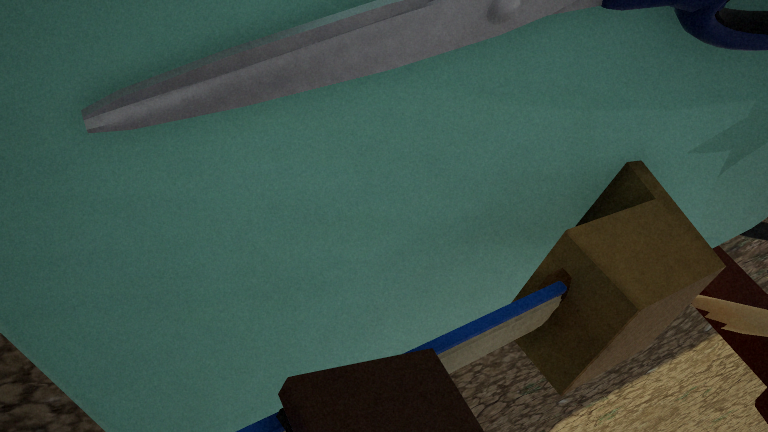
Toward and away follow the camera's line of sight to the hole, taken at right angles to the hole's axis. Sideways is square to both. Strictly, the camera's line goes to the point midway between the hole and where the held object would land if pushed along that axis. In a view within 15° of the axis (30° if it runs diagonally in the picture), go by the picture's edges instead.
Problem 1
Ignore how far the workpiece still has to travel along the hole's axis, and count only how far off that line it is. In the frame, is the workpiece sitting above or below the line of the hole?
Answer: Below
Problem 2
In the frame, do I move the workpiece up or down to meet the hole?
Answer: up
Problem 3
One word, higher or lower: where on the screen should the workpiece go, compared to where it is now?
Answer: higher
